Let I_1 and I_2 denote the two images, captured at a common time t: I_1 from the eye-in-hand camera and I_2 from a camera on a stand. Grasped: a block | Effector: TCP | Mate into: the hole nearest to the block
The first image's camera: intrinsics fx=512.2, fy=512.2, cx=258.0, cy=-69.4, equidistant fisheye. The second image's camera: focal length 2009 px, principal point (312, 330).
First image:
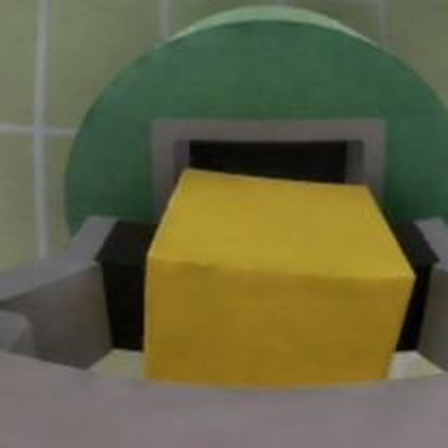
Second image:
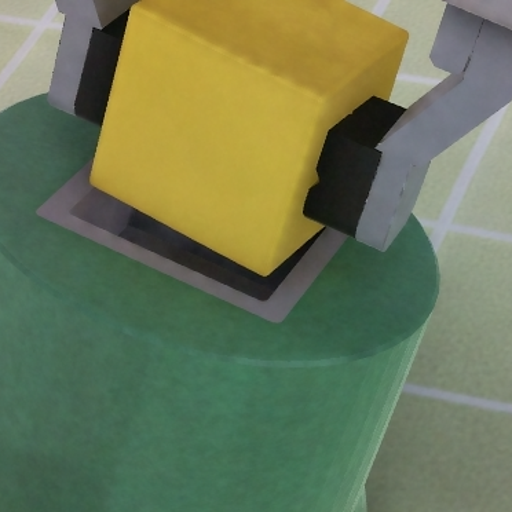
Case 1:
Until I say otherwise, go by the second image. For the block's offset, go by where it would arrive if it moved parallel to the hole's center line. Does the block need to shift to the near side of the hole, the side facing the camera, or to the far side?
near
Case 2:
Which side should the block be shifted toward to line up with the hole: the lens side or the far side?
the lens side
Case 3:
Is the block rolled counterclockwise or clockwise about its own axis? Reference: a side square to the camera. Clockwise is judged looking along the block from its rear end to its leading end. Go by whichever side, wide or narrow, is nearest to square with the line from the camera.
Clockwise
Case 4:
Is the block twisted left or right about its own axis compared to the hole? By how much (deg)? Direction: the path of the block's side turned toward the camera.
Left, 6 degrees
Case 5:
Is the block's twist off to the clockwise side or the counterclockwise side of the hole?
clockwise
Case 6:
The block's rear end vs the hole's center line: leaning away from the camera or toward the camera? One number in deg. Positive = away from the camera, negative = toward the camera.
0
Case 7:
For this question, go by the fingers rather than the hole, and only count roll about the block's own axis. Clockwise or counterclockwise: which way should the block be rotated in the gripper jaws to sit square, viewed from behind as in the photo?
Counterclockwise
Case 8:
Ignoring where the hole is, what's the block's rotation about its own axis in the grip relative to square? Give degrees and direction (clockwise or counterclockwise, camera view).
6° clockwise
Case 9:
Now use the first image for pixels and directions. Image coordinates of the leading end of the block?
(265, 256)
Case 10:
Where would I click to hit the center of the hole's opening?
(267, 227)
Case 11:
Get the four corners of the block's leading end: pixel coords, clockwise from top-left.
(183, 165), (368, 184), (338, 328), (171, 312)
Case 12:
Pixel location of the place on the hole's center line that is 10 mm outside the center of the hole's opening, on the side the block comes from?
(267, 253)
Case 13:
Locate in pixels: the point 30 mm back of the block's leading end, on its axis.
(263, 356)
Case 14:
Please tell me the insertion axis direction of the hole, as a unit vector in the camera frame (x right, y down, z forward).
[0.02, 0.09, 1.00]
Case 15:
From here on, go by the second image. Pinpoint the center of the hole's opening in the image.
(208, 211)
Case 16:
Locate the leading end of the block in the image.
(225, 193)
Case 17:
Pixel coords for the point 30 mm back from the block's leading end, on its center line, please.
(274, 37)
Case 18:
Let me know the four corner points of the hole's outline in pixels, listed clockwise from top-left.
(65, 212), (155, 128), (339, 210), (265, 303)
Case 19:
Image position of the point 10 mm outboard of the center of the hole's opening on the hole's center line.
(223, 160)
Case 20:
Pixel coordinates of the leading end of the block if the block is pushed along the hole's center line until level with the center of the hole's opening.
(224, 197)
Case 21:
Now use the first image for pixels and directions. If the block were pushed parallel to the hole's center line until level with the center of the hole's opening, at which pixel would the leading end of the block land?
(265, 255)
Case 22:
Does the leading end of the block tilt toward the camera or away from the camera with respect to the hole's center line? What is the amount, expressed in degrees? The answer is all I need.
0 degrees
